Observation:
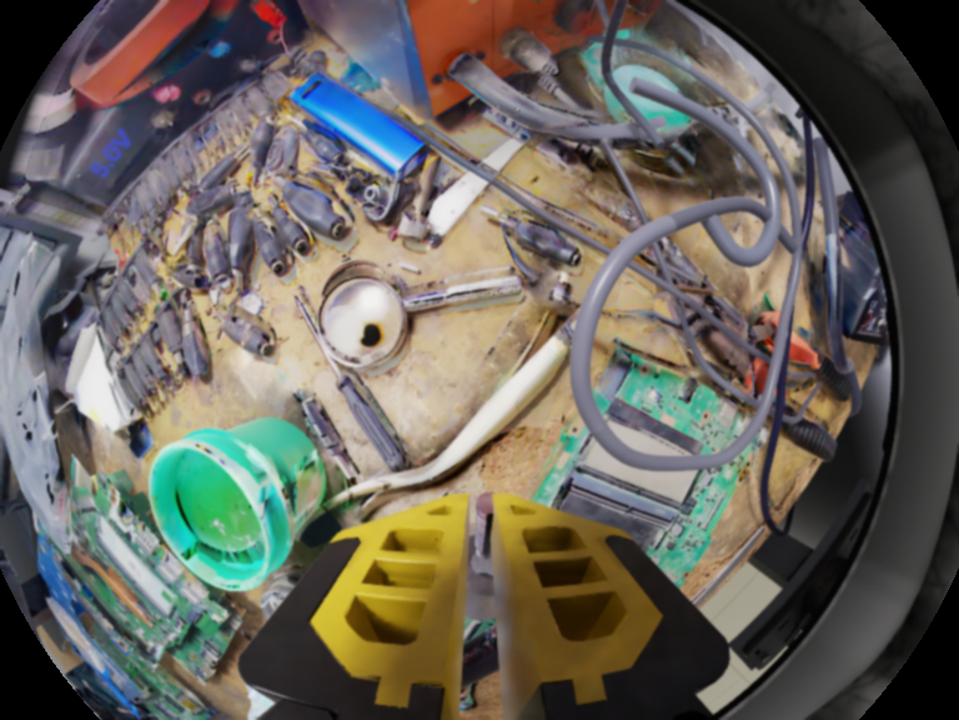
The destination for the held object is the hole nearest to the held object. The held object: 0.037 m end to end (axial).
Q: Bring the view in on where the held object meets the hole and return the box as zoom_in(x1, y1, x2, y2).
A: zoom_in(410, 490, 540, 620)
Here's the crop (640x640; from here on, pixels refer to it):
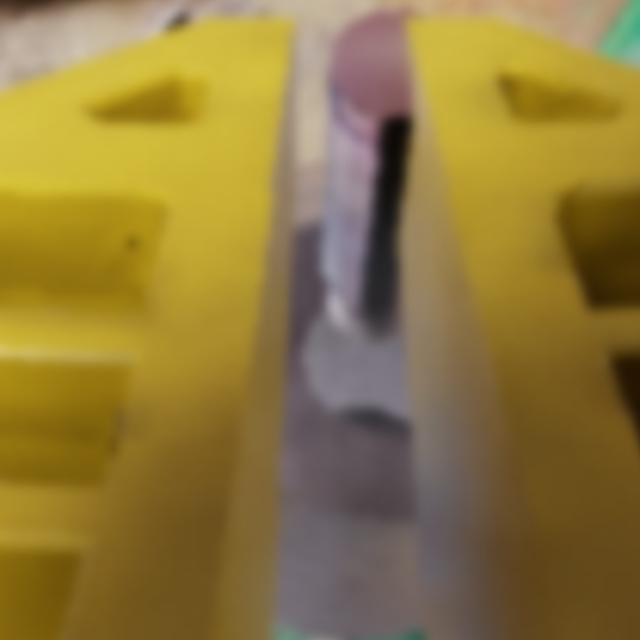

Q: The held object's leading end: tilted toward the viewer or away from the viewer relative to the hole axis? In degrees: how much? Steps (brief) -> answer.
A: If it were straight, the held object would be seen about 27° from end-on
It's seen about 23° from end-on
Its tail end leans 27 - 23 = 4° toward the viewer, so its leading end points away from the viewer
So: 4° away
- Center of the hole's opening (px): (390, 358)
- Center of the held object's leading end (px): (371, 333)
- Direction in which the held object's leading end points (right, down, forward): [-0.02, 0.81, 0.59]
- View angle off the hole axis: 26°
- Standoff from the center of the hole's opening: 4.0 mm
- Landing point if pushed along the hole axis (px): (366, 357)
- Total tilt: 5°
